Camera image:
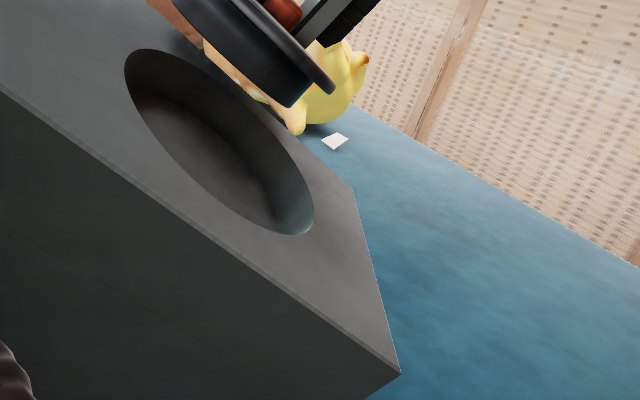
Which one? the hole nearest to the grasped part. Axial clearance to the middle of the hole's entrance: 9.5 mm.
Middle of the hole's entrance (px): (231, 139)
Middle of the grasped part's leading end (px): (233, 55)
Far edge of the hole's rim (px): (251, 110)
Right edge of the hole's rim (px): (314, 217)
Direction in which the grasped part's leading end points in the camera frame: [-0.69, 0.70, 0.18]
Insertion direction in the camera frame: [-0.72, 0.62, 0.31]
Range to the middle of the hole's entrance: 13.6 cm
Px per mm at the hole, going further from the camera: 1.3
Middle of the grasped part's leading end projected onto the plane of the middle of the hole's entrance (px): (214, 76)
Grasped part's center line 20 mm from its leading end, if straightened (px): (276, 9)
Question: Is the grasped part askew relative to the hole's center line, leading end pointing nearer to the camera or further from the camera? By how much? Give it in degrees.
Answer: Nearer, 9°
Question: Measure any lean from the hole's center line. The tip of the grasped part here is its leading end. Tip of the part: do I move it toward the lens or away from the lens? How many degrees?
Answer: Away from the lens, 9°
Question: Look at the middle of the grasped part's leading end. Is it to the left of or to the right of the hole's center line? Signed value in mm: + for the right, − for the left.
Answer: -16.3
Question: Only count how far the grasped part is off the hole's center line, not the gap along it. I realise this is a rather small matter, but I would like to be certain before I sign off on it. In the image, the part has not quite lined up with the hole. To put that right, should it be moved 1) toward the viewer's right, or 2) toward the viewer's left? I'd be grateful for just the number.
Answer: 1
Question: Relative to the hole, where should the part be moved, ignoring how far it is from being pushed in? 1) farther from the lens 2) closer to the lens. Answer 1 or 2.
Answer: 2
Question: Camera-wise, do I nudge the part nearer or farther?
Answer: nearer
